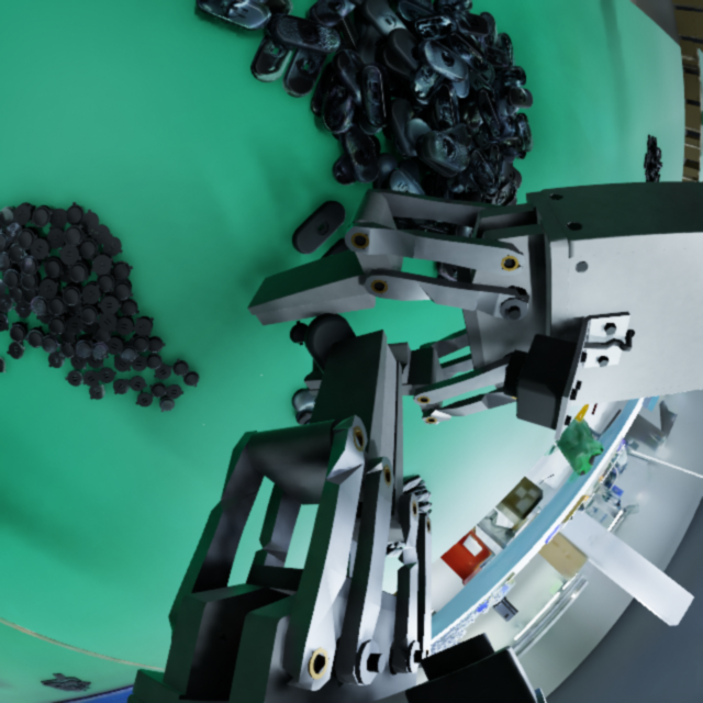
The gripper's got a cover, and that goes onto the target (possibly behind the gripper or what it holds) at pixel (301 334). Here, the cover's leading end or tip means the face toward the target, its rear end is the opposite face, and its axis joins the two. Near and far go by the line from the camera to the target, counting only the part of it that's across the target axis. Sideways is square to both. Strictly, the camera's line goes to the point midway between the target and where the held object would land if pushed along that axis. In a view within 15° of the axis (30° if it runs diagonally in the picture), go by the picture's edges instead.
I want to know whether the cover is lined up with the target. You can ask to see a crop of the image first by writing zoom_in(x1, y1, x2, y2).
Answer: zoom_in(260, 270, 410, 420)
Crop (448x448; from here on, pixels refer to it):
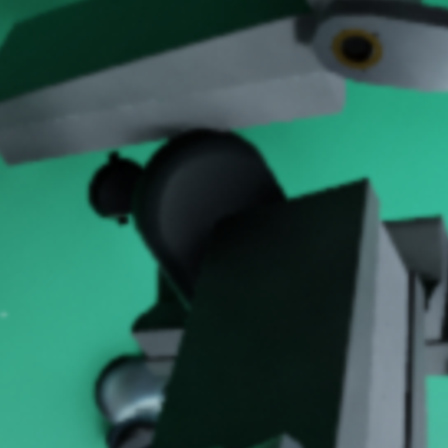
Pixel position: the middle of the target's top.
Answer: (123, 193)
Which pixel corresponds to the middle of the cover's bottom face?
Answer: (236, 257)
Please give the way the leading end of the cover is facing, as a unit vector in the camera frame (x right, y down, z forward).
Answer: [-0.49, -0.38, 0.78]
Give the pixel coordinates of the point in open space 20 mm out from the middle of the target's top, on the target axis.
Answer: (177, 242)
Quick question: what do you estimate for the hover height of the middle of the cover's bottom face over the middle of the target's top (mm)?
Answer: 34.8 mm
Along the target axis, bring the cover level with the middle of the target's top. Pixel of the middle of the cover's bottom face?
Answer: (133, 170)
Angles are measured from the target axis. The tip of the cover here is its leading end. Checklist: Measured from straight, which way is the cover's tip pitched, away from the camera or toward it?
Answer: The tip is pitched 5° away from the camera.
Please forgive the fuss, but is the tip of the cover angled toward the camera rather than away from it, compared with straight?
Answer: No
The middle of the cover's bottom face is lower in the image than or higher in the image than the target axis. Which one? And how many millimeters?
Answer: Higher, 4.3 mm
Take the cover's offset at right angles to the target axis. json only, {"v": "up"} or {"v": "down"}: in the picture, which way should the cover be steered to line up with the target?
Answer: {"v": "down"}
